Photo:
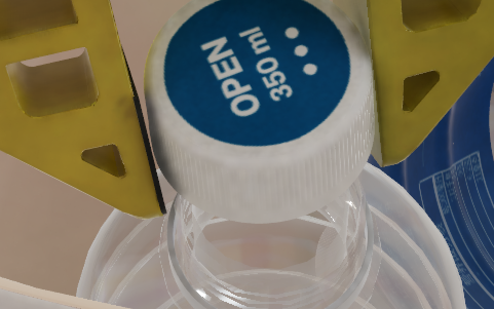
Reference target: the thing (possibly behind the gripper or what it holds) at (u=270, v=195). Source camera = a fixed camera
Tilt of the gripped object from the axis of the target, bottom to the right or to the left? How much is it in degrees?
right, 3.2 degrees
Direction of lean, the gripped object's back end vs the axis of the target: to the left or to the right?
left
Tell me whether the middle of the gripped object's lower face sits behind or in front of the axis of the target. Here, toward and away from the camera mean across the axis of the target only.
behind
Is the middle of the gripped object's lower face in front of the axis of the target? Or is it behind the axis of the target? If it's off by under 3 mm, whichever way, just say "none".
behind
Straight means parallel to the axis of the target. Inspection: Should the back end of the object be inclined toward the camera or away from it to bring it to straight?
The back end should be inclined 6.0° toward the camera.
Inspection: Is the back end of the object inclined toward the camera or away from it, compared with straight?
The back end is inclined 6.0° away from the camera.
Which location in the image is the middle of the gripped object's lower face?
(261, 127)
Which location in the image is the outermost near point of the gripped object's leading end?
(260, 224)
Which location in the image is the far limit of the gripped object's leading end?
(263, 36)
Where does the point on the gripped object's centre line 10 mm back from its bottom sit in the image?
(257, 87)
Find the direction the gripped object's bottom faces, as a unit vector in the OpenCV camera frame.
[0.15, 0.54, 0.82]
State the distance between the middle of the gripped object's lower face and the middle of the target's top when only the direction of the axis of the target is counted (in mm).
13 mm
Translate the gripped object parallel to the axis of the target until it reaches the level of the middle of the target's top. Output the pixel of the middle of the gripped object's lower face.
(261, 168)
